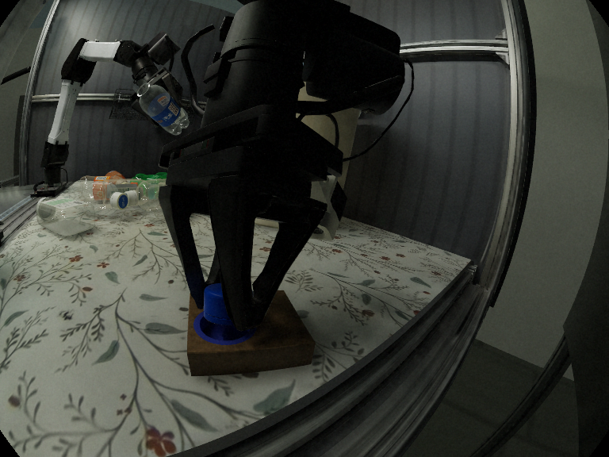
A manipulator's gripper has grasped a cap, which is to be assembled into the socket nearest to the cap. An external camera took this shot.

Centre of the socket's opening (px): (225, 323)
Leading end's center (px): (228, 315)

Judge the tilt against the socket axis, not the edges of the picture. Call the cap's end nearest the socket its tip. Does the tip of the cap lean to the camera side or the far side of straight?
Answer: It leans to the camera side, by 14°.
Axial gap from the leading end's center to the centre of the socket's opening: 6.4 mm
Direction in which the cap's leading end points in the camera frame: [-0.08, 1.00, 0.01]
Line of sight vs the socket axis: 53°

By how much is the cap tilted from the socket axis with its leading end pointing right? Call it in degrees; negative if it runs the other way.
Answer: -1

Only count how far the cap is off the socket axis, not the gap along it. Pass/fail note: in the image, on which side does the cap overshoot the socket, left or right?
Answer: Right
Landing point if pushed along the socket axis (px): (228, 324)
